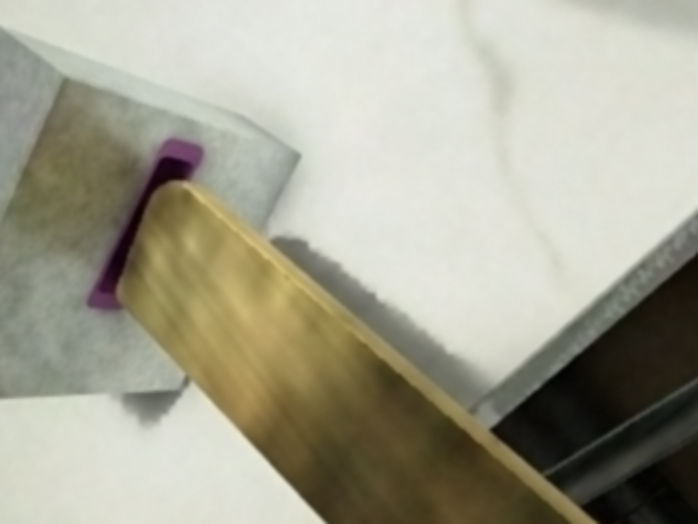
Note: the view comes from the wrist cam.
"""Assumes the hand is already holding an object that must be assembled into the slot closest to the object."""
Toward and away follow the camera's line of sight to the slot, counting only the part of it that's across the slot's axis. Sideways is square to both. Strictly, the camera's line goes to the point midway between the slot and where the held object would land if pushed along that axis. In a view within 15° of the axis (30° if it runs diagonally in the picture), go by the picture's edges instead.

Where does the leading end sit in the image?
(148, 230)
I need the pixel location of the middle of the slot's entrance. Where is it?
(145, 228)
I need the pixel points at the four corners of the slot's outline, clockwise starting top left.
(162, 154), (194, 163), (129, 295), (95, 292)
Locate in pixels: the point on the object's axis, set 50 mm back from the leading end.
(276, 360)
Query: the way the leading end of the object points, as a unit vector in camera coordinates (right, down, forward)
[-0.55, -0.47, 0.69]
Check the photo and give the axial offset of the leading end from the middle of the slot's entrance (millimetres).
3.1 mm
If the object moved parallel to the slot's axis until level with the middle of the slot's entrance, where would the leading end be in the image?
(139, 223)
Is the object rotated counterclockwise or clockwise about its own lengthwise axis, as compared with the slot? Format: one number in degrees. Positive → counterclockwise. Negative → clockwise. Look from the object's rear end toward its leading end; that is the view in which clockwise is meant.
+2
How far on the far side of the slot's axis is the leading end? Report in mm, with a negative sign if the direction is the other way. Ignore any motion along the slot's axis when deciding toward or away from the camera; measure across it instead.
-2.4
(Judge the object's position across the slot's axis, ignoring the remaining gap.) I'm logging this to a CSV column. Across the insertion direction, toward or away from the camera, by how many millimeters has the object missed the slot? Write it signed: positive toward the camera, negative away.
2.4
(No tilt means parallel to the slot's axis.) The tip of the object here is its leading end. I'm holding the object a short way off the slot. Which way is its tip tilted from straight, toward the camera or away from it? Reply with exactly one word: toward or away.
away
